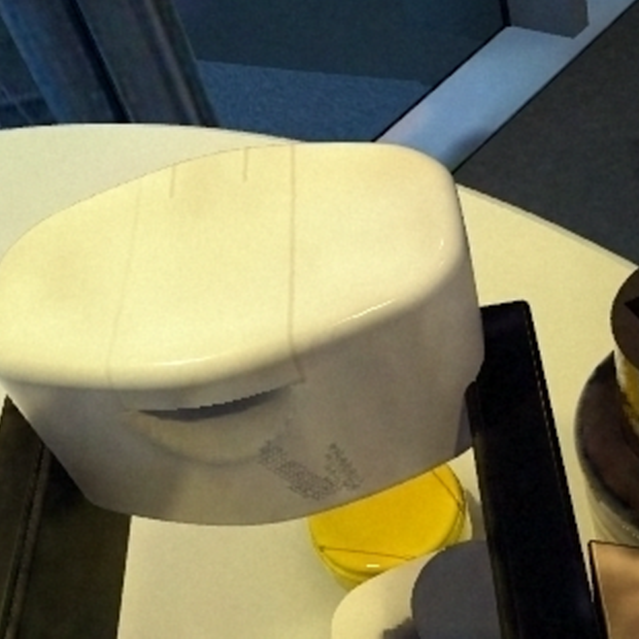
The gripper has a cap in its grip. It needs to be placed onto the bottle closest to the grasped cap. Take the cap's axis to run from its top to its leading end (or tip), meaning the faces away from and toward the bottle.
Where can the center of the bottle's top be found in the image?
[477, 598]
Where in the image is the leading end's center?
[275, 401]
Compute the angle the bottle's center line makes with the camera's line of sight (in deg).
30
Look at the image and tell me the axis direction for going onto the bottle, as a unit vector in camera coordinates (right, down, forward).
[0.30, 0.71, 0.63]
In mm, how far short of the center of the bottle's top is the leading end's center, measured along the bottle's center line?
46 mm
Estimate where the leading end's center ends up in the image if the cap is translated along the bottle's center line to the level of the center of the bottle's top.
[374, 615]
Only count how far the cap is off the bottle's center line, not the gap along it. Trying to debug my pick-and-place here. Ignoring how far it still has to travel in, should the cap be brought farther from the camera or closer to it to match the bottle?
Closer
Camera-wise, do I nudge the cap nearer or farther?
nearer
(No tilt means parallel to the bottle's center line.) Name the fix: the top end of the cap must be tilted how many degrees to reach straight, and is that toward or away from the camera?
2 degrees away from the camera
